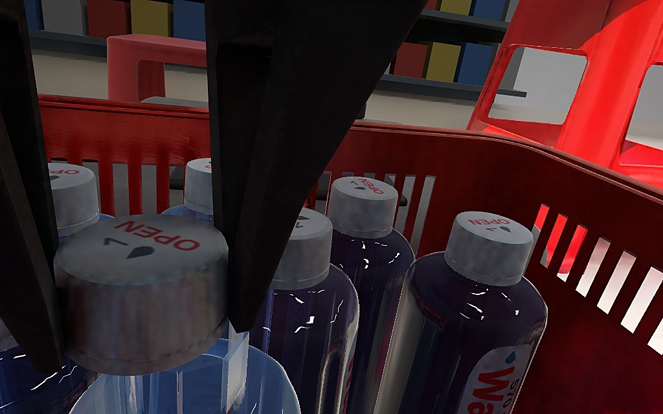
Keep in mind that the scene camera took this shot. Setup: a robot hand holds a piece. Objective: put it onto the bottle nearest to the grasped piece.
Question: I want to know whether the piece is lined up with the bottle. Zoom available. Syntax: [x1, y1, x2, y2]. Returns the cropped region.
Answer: [0, 84, 330, 414]
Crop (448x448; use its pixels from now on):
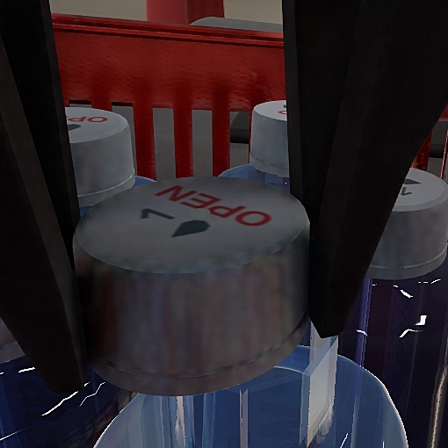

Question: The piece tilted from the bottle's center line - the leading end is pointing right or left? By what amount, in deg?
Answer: 0°

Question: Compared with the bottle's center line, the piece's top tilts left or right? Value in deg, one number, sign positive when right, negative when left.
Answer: 0

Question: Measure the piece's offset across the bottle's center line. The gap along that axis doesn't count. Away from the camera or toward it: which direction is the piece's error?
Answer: Toward the camera.

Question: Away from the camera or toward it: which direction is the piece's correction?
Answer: Away from the camera.

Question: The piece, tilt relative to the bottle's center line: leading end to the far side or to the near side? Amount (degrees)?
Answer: 1° to the near side

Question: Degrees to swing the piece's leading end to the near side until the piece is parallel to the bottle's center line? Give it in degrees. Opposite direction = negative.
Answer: -1

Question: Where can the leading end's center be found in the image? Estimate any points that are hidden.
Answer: (204, 323)

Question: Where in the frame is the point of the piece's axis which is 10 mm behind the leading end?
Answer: (201, 269)

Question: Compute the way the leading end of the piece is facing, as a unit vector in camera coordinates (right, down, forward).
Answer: [-0.12, 0.93, 0.36]

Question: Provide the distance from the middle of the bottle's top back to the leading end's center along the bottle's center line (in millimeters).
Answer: 5

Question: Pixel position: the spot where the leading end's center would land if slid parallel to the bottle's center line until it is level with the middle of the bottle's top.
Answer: (204, 347)

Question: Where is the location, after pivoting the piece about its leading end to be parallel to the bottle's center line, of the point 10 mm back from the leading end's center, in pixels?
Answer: (202, 270)
